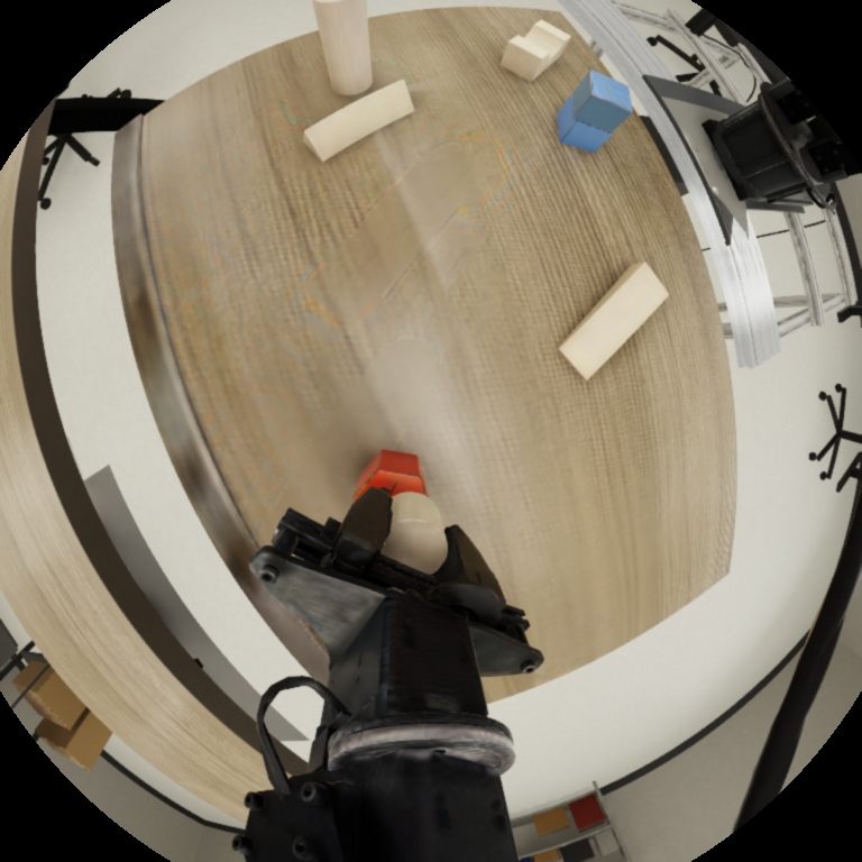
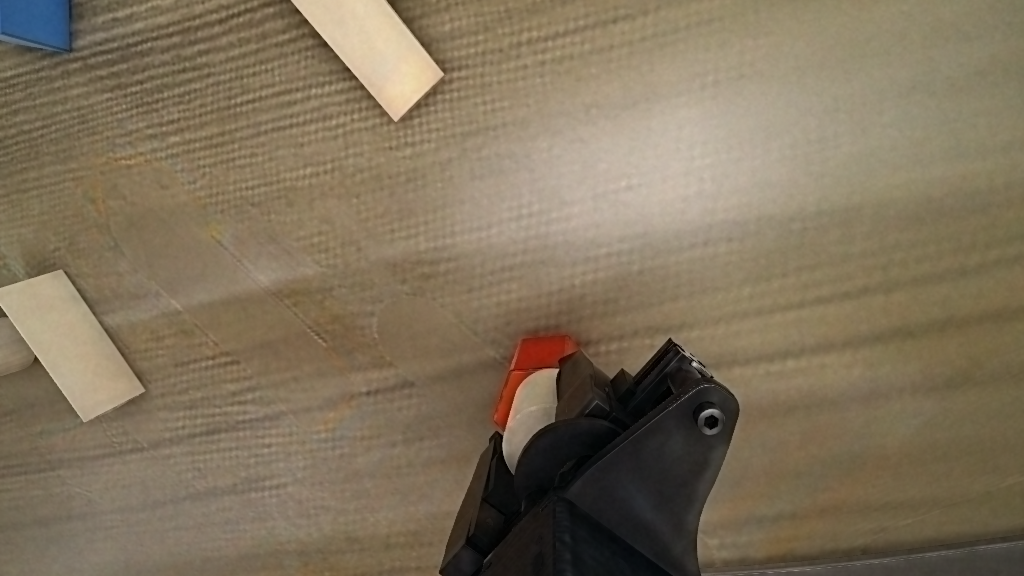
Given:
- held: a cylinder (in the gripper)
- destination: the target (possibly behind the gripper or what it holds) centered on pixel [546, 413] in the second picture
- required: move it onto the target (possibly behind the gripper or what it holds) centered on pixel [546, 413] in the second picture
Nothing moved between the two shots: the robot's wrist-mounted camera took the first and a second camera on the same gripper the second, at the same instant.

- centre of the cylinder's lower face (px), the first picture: (409, 519)
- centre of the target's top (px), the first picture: (392, 507)
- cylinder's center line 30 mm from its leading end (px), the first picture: (411, 551)
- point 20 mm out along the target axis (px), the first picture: (392, 524)
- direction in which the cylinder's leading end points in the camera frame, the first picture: [-0.09, -0.20, 0.98]
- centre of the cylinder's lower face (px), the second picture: (554, 406)
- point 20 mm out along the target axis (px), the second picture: (543, 440)
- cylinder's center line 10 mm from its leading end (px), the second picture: (553, 419)
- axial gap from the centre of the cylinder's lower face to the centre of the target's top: 10.2 mm
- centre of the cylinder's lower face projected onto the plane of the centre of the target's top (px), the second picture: (555, 395)
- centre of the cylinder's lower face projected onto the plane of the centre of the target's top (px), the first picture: (409, 510)
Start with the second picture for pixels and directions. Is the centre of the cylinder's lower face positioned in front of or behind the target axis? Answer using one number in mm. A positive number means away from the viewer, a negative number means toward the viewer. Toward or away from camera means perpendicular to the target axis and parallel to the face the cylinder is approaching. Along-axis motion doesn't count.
-8.1
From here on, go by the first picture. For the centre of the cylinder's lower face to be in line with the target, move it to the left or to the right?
left
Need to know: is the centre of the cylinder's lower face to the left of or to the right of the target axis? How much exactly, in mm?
right, 8.2 mm
